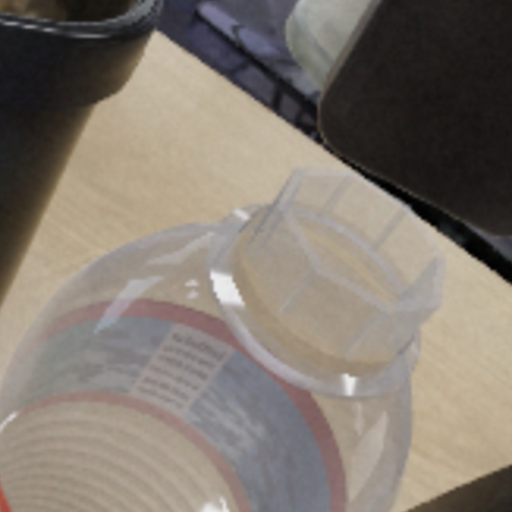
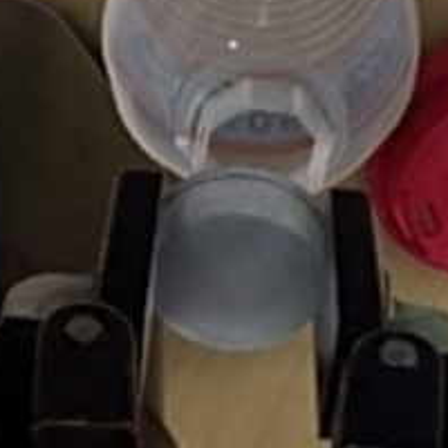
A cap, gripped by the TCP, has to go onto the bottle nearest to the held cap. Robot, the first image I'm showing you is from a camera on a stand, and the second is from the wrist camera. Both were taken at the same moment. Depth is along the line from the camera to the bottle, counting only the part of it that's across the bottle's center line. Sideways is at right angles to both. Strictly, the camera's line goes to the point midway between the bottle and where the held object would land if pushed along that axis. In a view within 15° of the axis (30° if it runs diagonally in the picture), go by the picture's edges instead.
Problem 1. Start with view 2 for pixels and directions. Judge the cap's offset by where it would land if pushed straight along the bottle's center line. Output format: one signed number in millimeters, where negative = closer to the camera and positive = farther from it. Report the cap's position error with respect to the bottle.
5
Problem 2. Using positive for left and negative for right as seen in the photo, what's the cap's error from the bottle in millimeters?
+4 mm
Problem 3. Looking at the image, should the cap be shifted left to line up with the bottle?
No
